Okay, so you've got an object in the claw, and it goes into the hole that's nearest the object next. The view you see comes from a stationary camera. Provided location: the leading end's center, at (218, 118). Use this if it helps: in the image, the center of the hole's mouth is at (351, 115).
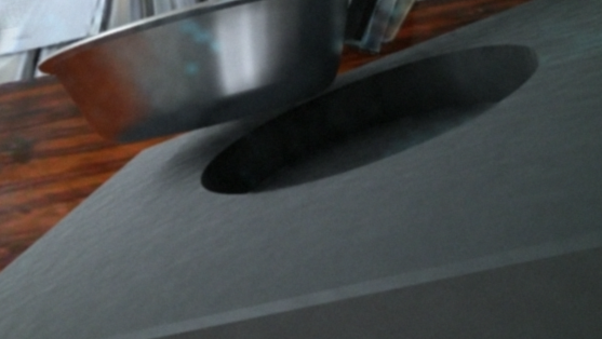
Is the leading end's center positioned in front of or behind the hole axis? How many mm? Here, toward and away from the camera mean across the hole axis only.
Behind, 18.8 mm

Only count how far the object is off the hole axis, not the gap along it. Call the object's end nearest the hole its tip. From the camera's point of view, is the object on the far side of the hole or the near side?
The far side

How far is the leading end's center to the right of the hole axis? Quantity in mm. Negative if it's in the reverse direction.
-27.4

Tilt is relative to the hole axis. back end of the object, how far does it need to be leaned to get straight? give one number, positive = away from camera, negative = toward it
-6.6°

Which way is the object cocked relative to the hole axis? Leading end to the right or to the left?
Left

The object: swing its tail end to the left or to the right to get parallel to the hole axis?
Left

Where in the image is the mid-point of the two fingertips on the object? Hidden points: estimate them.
(335, 40)

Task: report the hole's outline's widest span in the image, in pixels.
361 px

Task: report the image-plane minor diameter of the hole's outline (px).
82 px

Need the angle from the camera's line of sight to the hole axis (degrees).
76.6°

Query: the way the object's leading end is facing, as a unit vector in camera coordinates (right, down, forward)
[0.24, 0.95, 0.21]

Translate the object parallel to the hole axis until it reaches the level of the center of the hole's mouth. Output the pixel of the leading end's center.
(230, 146)

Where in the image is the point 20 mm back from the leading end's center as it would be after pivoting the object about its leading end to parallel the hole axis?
(184, 40)
